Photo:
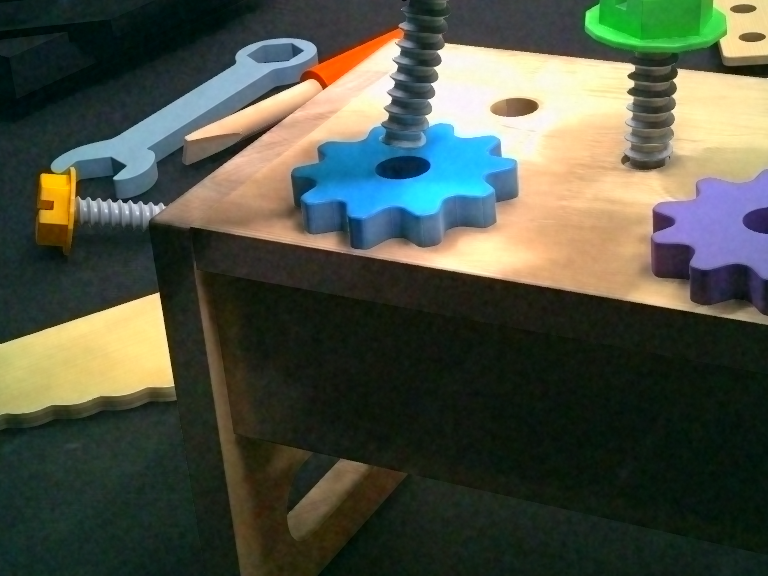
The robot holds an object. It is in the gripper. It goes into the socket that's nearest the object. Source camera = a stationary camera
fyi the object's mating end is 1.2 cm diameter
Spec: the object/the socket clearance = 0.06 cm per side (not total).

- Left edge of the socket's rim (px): (374, 169)
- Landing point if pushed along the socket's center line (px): (403, 167)
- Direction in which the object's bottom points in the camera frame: [-0.17, 0.90, 0.39]

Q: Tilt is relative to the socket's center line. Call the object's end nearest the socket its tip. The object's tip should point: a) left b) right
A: b

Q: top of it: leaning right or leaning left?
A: right

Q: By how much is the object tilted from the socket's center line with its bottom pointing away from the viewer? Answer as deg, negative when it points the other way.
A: -4

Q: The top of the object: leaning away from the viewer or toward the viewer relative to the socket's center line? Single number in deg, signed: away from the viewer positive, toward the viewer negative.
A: 4
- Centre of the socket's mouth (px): (402, 167)
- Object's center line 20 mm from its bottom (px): (415, 65)
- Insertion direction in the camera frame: [0.09, 0.88, 0.47]
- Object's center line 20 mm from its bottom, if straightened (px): (393, 66)
